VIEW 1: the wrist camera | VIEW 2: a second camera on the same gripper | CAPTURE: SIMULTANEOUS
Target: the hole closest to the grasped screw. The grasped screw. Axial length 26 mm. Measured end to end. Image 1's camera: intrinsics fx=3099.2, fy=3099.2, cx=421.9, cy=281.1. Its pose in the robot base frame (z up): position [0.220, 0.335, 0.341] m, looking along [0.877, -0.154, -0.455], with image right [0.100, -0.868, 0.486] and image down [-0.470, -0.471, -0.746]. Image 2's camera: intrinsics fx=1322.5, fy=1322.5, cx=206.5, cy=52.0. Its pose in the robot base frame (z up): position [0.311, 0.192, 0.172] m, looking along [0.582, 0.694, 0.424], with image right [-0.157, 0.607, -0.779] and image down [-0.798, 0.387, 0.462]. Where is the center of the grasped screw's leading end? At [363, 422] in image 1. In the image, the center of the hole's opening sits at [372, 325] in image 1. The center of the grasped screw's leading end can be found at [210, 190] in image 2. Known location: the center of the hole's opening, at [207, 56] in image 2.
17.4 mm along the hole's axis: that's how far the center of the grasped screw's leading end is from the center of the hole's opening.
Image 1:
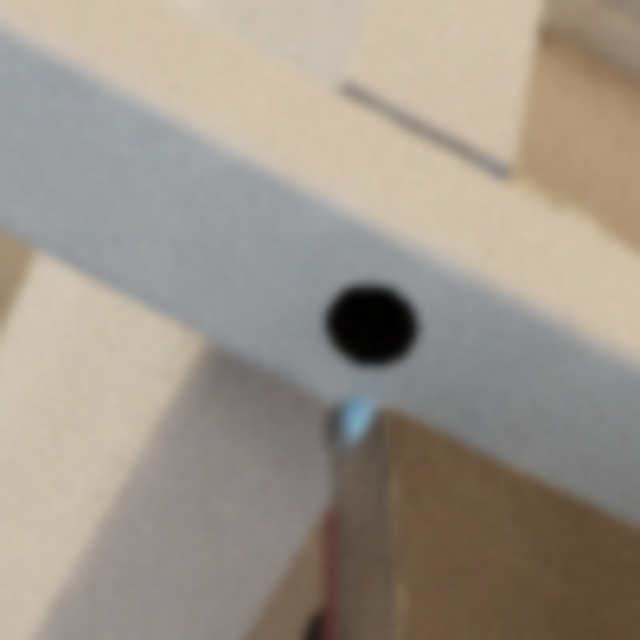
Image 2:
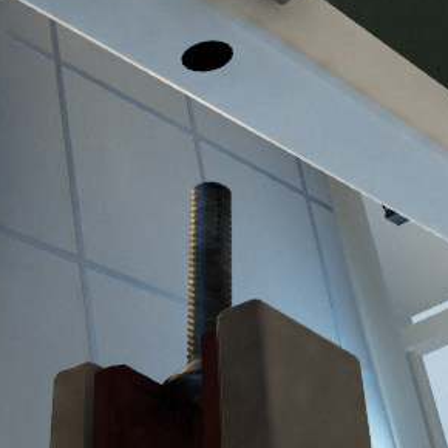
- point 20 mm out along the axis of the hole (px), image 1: [335, 479]
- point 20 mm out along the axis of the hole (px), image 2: [235, 198]
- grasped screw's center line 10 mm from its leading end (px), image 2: [210, 265]
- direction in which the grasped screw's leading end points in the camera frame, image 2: [0.01, -0.76, 0.65]
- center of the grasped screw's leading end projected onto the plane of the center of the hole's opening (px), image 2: [188, 67]
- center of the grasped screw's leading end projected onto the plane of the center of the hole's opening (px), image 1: [393, 292]

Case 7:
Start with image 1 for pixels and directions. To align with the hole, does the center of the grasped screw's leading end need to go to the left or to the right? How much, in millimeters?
1 mm left

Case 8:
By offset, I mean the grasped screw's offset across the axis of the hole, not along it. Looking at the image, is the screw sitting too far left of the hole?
No

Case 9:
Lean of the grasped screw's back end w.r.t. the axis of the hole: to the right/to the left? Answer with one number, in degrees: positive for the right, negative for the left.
+10.3

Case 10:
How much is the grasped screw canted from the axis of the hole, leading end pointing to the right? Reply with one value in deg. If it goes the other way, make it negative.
-10.3

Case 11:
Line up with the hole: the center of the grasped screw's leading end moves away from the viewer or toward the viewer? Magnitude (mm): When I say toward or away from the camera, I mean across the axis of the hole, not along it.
3 mm away

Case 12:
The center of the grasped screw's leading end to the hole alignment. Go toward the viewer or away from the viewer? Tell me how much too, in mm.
3 mm away
